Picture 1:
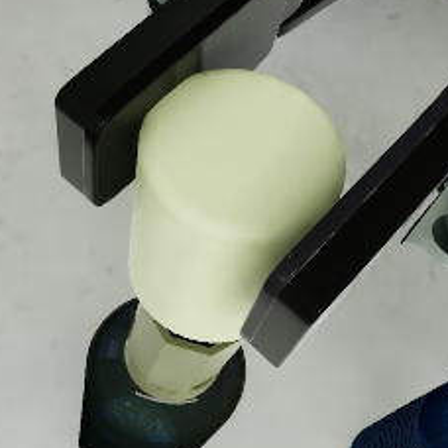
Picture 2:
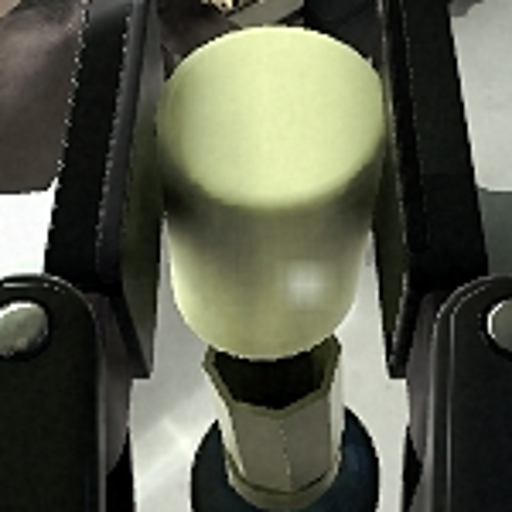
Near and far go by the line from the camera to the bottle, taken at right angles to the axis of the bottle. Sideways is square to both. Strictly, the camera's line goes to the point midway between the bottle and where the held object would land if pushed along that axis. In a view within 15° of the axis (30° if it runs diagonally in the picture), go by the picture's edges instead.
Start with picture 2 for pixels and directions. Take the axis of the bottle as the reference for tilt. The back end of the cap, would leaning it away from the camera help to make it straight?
Yes
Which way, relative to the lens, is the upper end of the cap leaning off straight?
Toward the lens
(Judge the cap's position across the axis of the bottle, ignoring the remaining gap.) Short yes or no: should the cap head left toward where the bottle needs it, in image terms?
Yes
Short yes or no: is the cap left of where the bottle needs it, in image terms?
No
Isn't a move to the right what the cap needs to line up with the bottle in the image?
No
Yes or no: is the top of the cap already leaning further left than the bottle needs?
no
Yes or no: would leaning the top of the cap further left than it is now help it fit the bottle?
yes
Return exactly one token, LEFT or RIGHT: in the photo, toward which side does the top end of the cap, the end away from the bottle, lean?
RIGHT
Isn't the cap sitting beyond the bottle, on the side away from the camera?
Yes
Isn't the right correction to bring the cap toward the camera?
Yes
